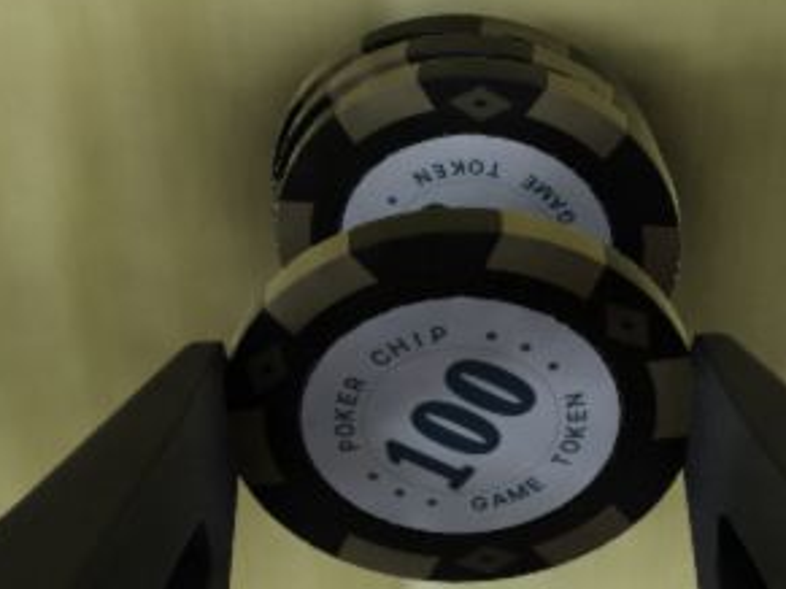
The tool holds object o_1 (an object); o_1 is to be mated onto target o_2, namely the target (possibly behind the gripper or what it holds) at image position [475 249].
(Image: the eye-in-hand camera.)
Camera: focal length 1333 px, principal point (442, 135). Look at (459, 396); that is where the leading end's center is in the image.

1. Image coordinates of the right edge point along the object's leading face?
(689, 409)
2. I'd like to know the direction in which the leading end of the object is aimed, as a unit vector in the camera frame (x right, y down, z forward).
[-0.01, -0.53, 0.85]
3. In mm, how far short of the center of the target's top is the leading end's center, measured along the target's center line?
20.3 mm
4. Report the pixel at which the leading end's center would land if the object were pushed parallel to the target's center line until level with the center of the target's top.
(476, 251)
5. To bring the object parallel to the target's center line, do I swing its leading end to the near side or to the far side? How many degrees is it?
2° to the near side
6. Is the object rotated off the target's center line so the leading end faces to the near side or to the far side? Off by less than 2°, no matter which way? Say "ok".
ok
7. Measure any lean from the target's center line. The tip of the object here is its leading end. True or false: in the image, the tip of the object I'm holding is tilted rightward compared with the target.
False
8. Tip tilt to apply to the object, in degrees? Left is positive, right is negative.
-6°
